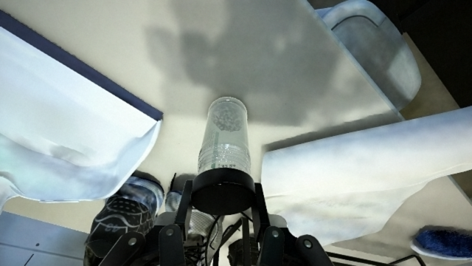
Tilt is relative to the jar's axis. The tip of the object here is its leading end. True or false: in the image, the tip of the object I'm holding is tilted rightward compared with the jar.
False

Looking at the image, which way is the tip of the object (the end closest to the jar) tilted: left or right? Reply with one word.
left

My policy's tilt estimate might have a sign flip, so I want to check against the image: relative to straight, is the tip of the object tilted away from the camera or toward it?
The tip is tilted toward the camera.

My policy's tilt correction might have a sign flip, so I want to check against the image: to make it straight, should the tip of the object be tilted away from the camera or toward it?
The tip should be tilted away from the camera.

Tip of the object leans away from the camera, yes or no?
No
